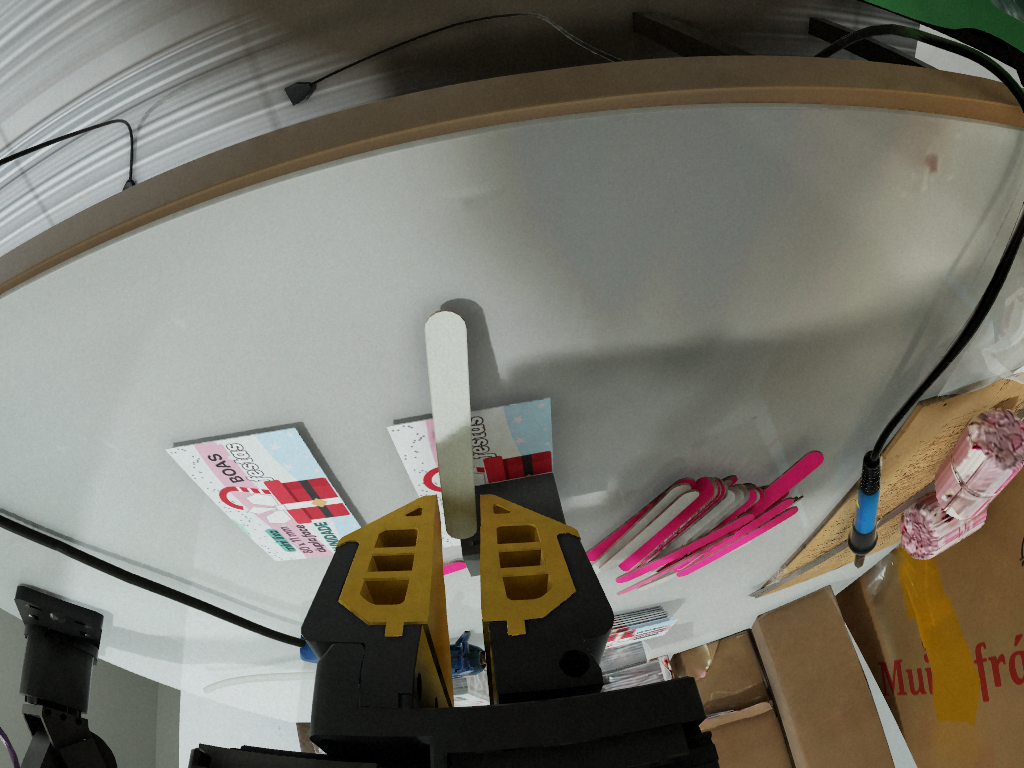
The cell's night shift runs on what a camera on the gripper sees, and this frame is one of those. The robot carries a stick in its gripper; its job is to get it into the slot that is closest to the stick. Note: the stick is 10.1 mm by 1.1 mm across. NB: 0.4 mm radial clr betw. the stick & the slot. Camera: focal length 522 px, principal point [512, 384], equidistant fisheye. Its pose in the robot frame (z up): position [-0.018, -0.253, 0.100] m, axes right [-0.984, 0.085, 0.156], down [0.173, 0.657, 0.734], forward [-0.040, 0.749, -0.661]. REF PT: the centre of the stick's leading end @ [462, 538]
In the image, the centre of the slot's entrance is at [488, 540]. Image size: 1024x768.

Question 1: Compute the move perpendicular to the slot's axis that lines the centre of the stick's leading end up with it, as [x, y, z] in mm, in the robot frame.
[-7.9, 0.0, -0.1]
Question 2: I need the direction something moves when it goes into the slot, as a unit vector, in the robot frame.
[0.00, 1.00, 0.00]
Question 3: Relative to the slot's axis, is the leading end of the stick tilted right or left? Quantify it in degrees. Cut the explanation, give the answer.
left, 10°
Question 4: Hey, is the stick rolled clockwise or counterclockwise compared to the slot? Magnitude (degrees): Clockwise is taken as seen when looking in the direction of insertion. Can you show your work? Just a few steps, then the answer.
Across its leading end, its midline runs from [451, 538] to [473, 537]
Matched to the slot, that would run from [451, 539] to [473, 536]
So it's rolled about 2° clockwise
Final answer: clockwise, 2°
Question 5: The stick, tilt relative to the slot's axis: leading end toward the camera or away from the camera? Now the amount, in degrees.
toward, 13°
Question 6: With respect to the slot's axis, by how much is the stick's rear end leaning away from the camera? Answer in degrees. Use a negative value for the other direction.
13
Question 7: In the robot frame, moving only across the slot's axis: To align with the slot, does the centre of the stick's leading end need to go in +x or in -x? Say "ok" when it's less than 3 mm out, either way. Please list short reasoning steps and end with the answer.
Move right ≈ 7.8 mm, along [-0.98, 0.00, -0.18]
Move away from the camera ≈ -1.3 mm, along [0.18, 0.00, -0.98]
x: 7.8 × -0.98 + -1.3 × 0.18 = -7.9 mm
Final answer: -x
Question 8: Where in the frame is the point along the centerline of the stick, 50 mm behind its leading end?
[451, 416]
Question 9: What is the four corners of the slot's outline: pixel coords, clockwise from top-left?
[472, 540], [503, 535], [504, 539], [472, 545]
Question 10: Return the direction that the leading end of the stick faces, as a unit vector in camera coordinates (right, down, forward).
[0.00, 0.84, 0.55]
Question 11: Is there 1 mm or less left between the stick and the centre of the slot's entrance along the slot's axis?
no
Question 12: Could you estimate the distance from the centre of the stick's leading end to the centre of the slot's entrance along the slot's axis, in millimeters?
5.4 mm
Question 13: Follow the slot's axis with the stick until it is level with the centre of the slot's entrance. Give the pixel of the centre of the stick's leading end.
[465, 544]
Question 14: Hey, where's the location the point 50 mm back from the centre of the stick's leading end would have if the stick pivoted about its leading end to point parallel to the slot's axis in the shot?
[429, 454]
